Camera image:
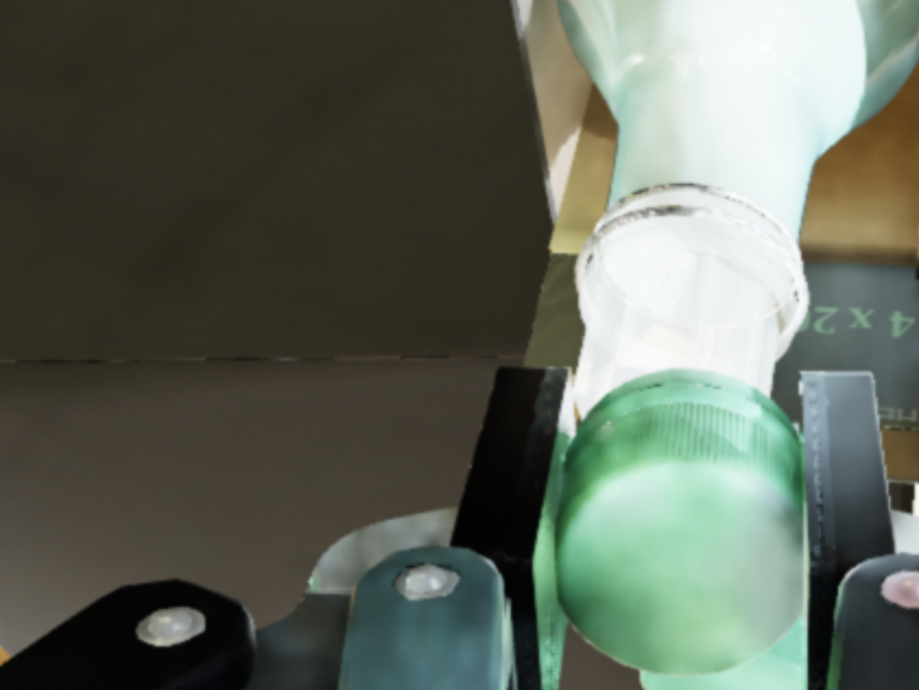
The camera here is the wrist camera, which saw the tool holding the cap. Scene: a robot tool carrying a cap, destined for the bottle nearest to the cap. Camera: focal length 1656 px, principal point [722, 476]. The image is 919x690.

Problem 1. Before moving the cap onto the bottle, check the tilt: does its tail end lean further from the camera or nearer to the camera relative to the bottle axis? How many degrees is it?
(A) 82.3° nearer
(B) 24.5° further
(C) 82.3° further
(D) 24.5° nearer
D
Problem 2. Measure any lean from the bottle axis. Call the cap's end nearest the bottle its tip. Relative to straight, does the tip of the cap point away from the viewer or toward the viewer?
away
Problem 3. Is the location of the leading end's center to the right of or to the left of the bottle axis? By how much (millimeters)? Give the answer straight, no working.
Right, 3 mm
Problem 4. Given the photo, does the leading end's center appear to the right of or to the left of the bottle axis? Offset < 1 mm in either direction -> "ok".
Right
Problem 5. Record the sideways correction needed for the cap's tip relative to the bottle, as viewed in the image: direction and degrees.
Right, 2.5°
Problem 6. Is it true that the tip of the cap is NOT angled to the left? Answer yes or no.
no
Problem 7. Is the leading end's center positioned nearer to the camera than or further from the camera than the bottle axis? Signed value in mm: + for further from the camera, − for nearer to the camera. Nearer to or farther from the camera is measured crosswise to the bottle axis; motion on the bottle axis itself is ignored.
0
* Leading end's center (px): [687, 473]
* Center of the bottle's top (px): [669, 417]
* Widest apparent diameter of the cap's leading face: 239 px
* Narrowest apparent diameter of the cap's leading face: 204 px
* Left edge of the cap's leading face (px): [568, 456]
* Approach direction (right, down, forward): [0.12, -0.82, 0.57]
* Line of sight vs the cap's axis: 31.2°
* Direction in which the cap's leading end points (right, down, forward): [0.02, -0.52, 0.86]
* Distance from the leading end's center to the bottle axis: 3 mm
